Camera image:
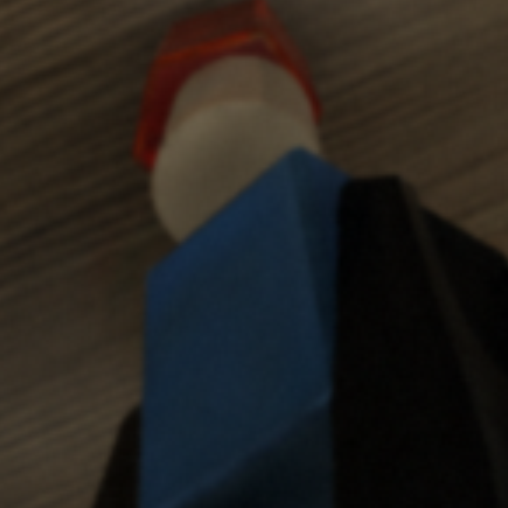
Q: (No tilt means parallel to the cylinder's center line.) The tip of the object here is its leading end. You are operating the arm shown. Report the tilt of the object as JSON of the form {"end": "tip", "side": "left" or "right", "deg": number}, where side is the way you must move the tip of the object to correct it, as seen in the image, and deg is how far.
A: {"end": "tip", "side": "right", "deg": 4}
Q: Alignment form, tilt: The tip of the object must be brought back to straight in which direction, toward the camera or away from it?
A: The tip must be brought back 24° away from the camera.
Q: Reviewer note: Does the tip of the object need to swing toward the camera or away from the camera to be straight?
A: The tip needs to swing 24° away from the camera.
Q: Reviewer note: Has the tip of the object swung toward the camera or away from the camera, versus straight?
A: The tip has swung 24° toward the camera.
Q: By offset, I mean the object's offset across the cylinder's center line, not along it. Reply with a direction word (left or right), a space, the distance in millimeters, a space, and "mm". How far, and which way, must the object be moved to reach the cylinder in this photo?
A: left 8 mm
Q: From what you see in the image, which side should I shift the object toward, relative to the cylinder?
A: The left
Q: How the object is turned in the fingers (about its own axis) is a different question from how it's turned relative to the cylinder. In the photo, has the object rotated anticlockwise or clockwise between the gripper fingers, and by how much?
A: It has rotated 6° clockwise between the fingers.
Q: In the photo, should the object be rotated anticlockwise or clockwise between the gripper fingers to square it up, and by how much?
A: It should be rotated 6° anticlockwise between the fingers.
